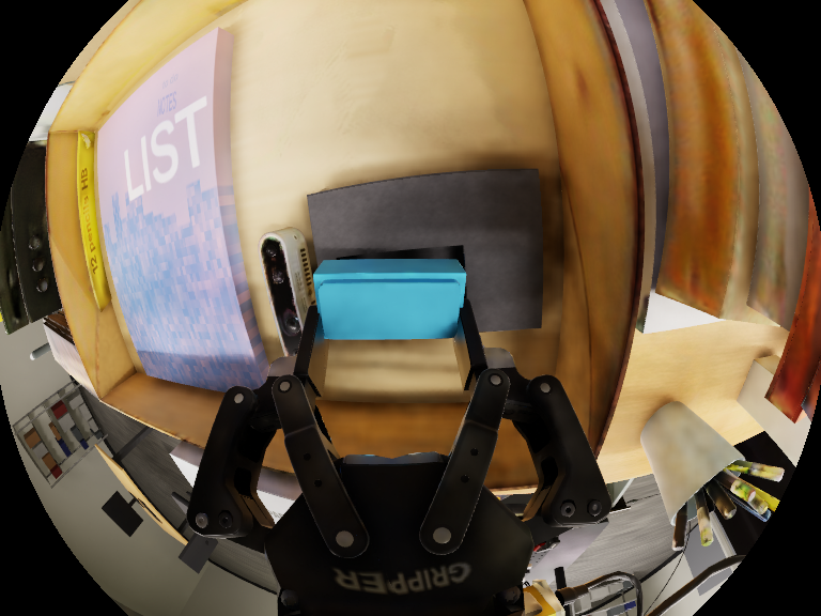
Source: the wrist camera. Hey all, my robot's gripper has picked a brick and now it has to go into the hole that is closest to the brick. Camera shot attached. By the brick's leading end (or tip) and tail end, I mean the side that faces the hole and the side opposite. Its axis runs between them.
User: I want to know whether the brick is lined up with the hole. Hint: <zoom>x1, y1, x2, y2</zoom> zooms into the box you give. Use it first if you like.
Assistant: <zoom>230, 140, 510, 420</zoom>
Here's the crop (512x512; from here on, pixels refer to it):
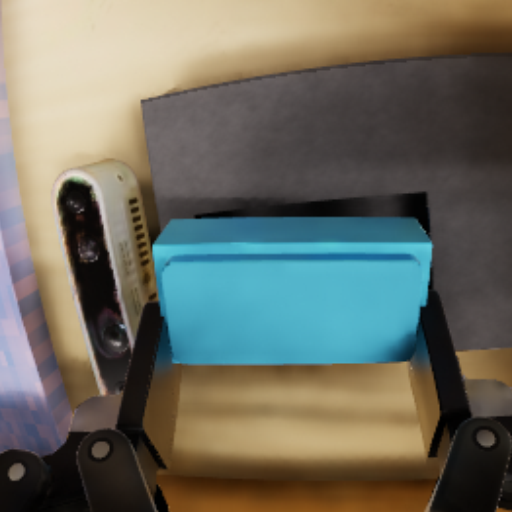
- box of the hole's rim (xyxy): [193, 191, 435, 328]
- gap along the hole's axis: 13.5 mm

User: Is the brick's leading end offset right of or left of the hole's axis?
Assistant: left

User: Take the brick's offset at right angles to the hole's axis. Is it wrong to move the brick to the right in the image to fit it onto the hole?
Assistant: No
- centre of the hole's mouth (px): (313, 264)
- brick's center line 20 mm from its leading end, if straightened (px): (275, 297)

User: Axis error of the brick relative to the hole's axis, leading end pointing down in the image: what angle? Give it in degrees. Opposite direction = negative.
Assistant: -7
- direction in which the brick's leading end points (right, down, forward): [-0.05, -0.45, 0.89]
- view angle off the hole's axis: 18°
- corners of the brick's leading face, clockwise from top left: (170, 219), (416, 217), (406, 325), (182, 326)
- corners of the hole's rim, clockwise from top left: (193, 214), (427, 191), (435, 316), (214, 328)
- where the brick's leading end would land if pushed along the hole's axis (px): (302, 261)
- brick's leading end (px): (293, 273)

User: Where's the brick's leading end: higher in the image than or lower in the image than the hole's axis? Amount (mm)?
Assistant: higher, 0.8 mm
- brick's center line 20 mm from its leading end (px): (292, 308)

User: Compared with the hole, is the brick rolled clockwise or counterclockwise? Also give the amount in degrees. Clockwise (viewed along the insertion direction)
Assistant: clockwise, 8°

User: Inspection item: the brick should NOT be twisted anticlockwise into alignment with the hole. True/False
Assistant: False
